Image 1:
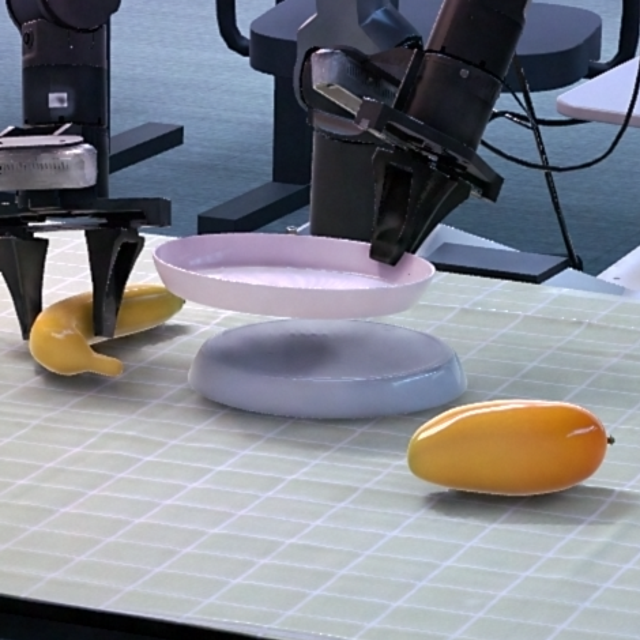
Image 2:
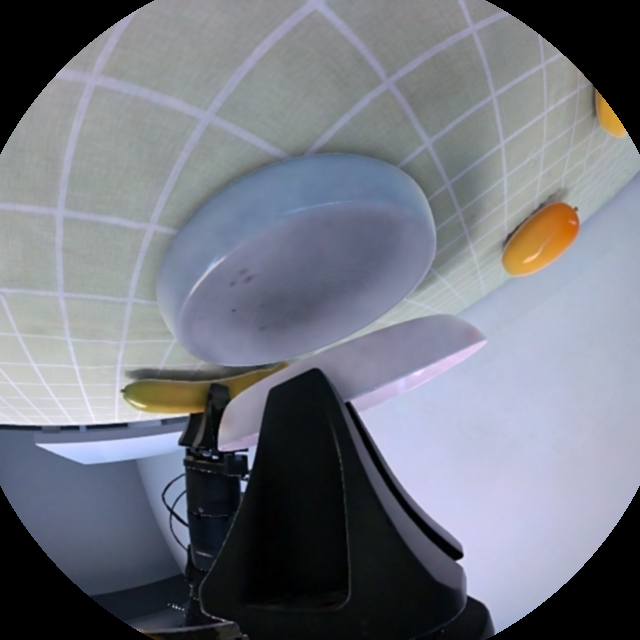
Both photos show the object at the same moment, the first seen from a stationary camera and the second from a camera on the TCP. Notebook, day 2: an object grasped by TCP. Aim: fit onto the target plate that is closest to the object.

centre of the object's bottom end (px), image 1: (292, 293)
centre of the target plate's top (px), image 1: (328, 347)
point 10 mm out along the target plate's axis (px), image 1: (328, 332)
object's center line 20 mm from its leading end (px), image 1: (294, 263)
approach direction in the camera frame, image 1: [-0.03, 0.96, 0.27]
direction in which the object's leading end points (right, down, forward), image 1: [-0.08, 0.97, 0.22]
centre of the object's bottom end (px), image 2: (346, 379)
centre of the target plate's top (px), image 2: (318, 313)
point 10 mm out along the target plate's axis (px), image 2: (324, 328)
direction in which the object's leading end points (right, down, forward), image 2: [-0.34, -0.84, 0.42]
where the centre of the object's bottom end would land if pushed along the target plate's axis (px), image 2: (325, 328)
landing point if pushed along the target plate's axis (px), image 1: (290, 353)

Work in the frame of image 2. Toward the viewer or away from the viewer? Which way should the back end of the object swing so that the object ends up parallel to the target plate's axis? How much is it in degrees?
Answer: away, 4°

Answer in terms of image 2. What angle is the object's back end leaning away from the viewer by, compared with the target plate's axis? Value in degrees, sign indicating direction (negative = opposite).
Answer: -4

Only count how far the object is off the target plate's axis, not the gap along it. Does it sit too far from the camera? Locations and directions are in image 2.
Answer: Yes.

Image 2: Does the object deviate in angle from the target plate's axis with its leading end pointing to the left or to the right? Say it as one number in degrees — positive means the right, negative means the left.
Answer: 1

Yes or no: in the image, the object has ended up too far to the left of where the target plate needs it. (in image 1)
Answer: Yes
